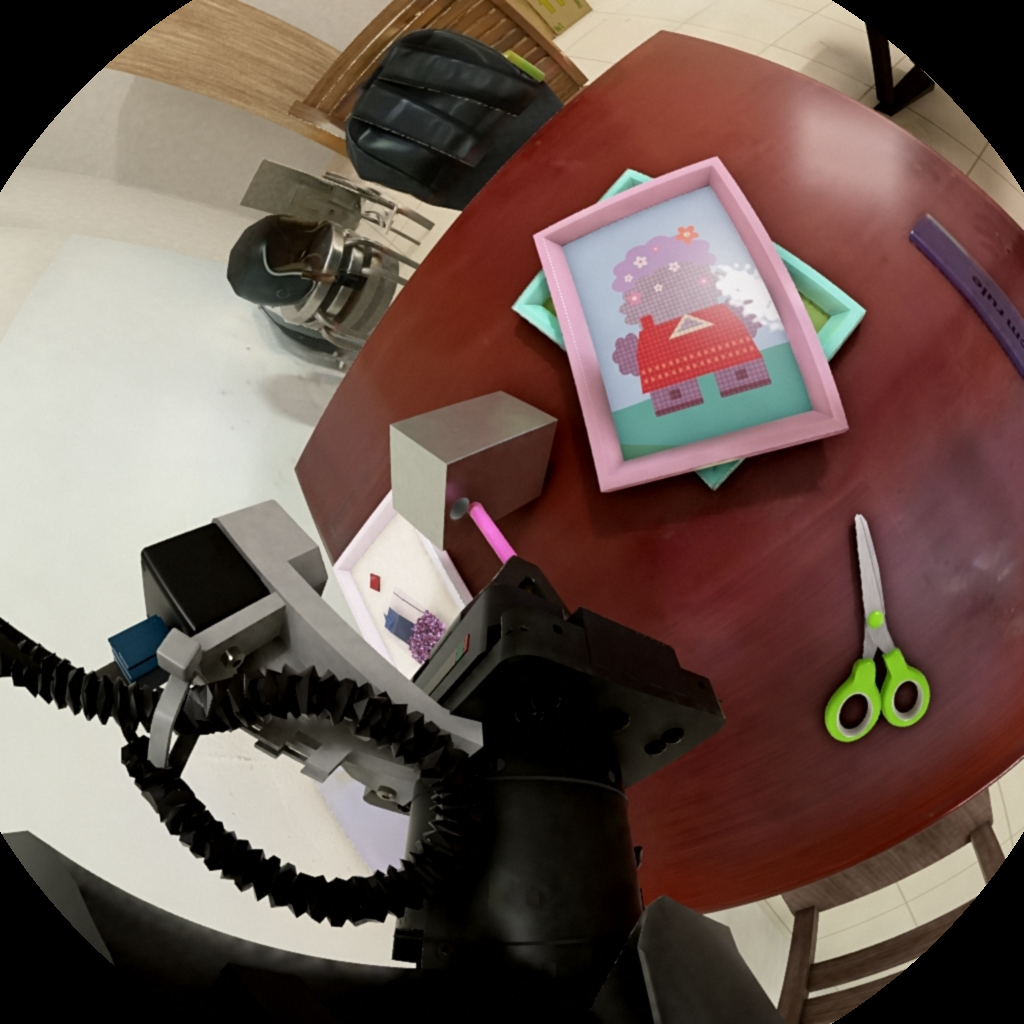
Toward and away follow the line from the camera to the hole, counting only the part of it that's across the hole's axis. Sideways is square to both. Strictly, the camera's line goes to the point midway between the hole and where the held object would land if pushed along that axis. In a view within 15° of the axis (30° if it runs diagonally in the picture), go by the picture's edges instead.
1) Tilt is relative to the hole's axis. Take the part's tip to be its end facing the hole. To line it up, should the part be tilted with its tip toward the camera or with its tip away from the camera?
Tilt it 6° with its tip toward the camera.

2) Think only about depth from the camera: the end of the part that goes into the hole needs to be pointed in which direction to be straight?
Toward the camera

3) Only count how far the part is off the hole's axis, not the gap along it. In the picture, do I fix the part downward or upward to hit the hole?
Fix it downward in the picture.

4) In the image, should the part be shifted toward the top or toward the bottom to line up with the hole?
Toward the bottom

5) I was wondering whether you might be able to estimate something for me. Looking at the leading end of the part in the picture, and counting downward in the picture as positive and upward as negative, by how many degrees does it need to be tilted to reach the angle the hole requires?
+15°
